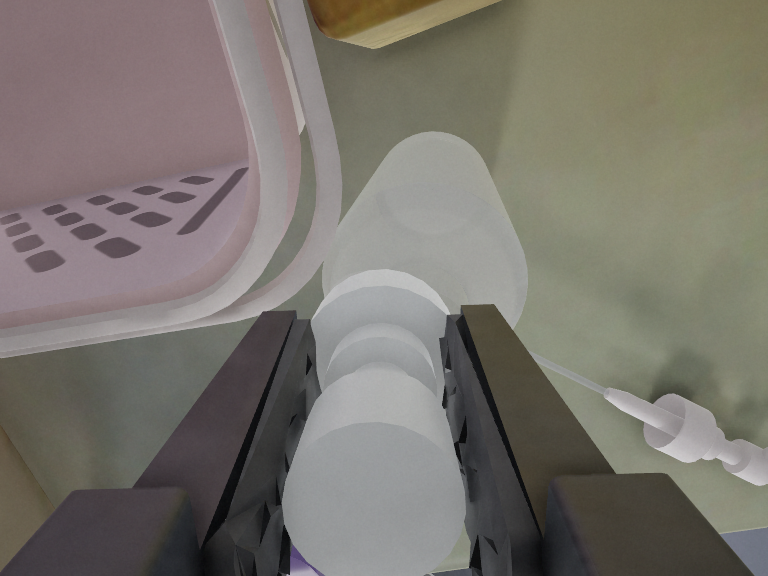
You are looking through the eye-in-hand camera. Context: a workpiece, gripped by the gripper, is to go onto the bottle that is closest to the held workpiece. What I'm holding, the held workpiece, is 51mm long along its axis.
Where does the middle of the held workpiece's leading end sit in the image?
x=383, y=338
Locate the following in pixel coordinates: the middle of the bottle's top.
x=420, y=307
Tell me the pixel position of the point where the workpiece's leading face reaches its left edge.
x=312, y=328
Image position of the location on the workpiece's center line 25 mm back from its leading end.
x=378, y=399
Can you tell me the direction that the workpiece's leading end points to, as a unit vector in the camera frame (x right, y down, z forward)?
[0.02, -0.23, 0.97]
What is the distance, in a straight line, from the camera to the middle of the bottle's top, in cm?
11.0 cm
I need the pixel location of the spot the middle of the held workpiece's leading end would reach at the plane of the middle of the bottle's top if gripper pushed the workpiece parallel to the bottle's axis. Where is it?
x=390, y=304
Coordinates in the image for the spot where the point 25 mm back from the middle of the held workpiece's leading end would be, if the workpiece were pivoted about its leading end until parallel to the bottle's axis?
x=363, y=424
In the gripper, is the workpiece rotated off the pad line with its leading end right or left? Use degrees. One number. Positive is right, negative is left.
+1
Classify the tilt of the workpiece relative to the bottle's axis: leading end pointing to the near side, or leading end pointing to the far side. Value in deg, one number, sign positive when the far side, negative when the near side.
+9
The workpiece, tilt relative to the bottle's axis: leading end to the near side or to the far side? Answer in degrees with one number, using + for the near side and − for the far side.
-9
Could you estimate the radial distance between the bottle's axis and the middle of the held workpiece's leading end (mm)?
6
